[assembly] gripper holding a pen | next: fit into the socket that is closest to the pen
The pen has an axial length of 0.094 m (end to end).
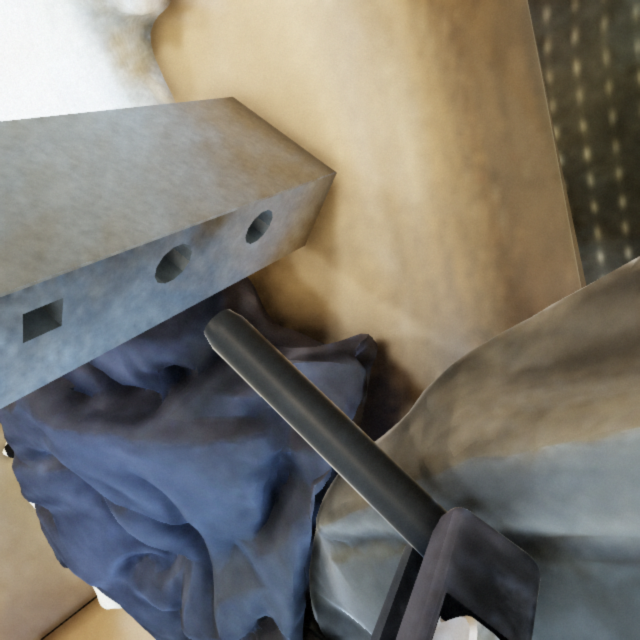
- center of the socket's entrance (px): [173, 264]
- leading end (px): [217, 322]
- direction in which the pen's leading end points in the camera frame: [-0.72, -0.66, 0.22]
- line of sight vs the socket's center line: 61.4 degrees
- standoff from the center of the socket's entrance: 18.9 mm
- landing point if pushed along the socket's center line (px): [165, 278]
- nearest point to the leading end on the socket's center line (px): [226, 307]
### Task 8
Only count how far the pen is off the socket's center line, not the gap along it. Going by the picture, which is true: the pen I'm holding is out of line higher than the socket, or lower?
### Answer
lower
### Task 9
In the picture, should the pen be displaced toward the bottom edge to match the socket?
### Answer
No
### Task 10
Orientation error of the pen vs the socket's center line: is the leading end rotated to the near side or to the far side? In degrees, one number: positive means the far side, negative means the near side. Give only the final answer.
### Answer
0.2
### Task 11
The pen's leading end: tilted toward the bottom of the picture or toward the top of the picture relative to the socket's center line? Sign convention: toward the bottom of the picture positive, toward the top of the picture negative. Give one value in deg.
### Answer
-3.7
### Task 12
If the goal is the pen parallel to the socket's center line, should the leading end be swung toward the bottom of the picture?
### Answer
yes
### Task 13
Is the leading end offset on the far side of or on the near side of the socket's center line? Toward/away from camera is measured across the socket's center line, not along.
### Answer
far side
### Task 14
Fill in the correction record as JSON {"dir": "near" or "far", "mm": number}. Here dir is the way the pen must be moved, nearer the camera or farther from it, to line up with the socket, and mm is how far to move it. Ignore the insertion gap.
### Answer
{"dir": "near", "mm": 1.9}
